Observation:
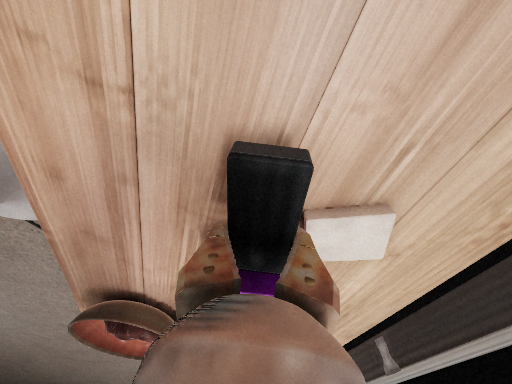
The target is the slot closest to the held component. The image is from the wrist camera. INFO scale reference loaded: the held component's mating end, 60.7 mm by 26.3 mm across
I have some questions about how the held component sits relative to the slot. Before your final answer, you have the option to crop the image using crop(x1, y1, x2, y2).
crop(100, 120, 330, 350)
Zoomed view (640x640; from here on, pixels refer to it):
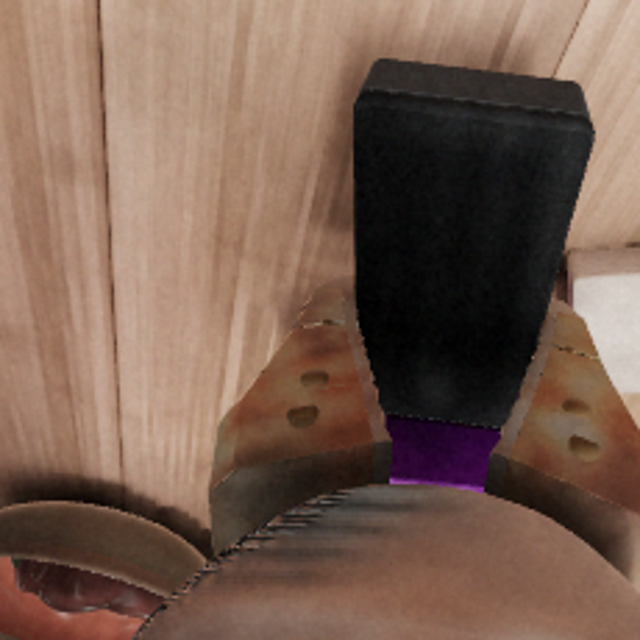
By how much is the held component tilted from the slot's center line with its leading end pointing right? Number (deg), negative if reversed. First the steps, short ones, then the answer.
Leading end at (439, 392)
50 mm back along its center line: (451, 304)
If it were straight, that would be at (452, 303)
The difference has a component of 1.4 px left
At about 2.93 px/mm, that's 1.4 / 2.93 = 0.5 mm
Its back end leans asin(0.5 / 50) = 1° that way, so its leading end points right
Answer: 1
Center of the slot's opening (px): (445, 393)
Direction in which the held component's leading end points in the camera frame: [-0.08, 0.80, 0.60]
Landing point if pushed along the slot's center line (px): (438, 399)
